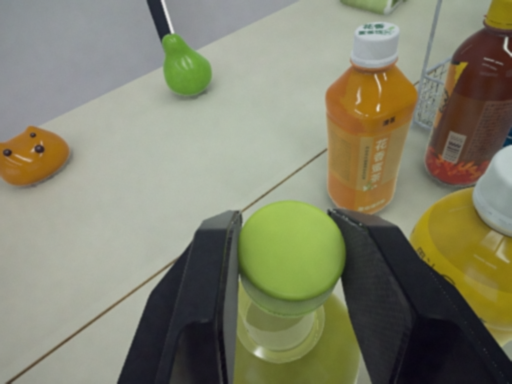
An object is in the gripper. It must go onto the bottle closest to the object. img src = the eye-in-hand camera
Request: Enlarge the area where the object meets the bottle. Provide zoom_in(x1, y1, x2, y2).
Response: zoom_in(220, 200, 400, 380)
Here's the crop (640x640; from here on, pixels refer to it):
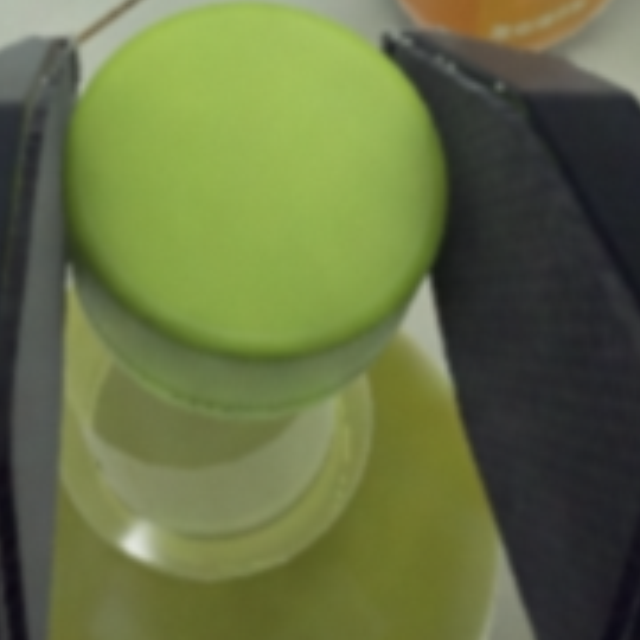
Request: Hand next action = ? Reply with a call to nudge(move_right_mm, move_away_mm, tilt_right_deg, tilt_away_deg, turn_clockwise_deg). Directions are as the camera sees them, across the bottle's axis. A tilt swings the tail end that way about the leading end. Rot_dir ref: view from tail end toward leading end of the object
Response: nudge(-5.7, -3.9, -7, 11, 0)
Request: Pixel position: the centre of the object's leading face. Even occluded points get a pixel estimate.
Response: (238, 244)
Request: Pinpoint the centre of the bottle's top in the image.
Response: (189, 328)
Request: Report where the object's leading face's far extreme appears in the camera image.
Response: (206, 95)
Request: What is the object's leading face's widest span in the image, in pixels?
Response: 342
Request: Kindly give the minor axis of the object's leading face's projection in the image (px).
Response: 323
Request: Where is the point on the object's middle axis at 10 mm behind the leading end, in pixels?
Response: (246, 200)
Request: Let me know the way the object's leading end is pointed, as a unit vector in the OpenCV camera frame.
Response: [0.02, 0.55, 0.84]
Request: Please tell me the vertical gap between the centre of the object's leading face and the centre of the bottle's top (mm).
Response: 6
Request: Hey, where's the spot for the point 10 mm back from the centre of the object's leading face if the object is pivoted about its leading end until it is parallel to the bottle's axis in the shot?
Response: (226, 181)
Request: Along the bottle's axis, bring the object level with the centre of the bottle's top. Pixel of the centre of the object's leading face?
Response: (243, 275)
